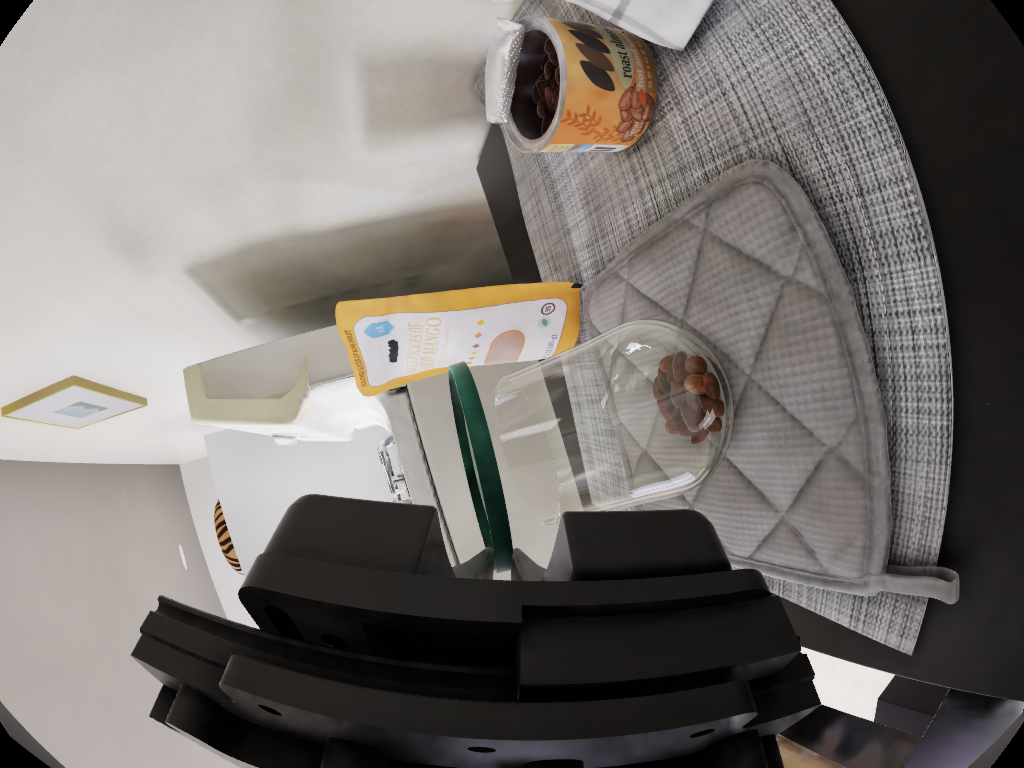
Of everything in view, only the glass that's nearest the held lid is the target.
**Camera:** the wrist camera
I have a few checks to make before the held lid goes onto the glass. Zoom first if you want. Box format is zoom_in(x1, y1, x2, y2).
zoom_in(350, 260, 680, 590)
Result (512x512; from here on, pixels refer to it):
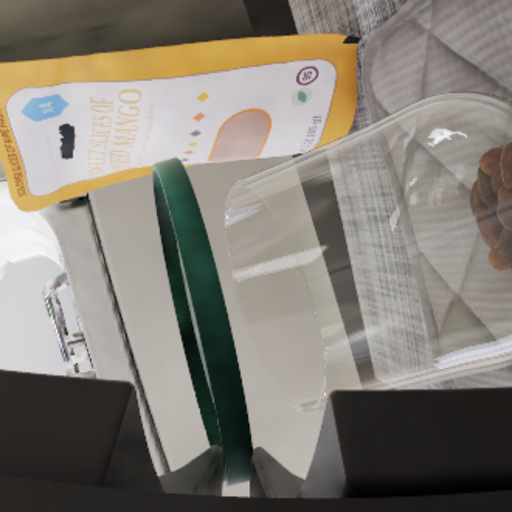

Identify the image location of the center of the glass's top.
(267, 299)

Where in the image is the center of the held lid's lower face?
(208, 319)

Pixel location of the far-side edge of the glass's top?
(238, 308)

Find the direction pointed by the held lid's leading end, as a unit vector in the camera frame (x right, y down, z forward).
[0.96, -0.19, 0.19]

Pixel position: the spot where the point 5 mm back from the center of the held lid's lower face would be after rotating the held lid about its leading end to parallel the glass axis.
(191, 325)

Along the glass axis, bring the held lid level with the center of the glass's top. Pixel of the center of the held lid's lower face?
(271, 299)

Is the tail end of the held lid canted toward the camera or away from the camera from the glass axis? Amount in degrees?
Away, 5.9°

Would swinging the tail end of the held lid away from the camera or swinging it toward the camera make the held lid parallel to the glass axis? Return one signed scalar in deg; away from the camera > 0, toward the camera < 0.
-5.9

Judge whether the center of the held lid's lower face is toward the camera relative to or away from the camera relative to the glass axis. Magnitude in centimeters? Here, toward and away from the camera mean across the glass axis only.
Toward, 0.38 cm

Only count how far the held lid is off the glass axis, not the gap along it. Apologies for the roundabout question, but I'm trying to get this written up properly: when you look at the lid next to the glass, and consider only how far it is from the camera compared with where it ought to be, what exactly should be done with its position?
Move it farther from the camera

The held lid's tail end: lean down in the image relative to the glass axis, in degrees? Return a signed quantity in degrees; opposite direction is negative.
-4.8

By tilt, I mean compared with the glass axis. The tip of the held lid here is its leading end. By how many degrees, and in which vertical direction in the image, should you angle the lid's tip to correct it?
4.8° up
